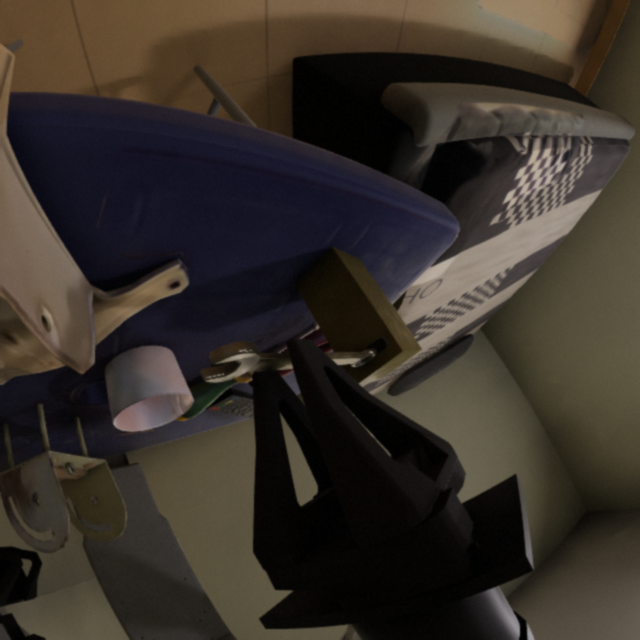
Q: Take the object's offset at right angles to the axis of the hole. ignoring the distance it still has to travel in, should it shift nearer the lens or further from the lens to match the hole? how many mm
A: nearer the lens, 1.7 mm
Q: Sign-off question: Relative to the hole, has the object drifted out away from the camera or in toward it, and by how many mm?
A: Out away from the camera, 1.7 mm
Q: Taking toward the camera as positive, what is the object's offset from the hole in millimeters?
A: -1.7 mm
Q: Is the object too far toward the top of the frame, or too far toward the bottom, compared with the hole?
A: Too far toward the bottom
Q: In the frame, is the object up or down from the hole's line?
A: It's down from the line in the frame.
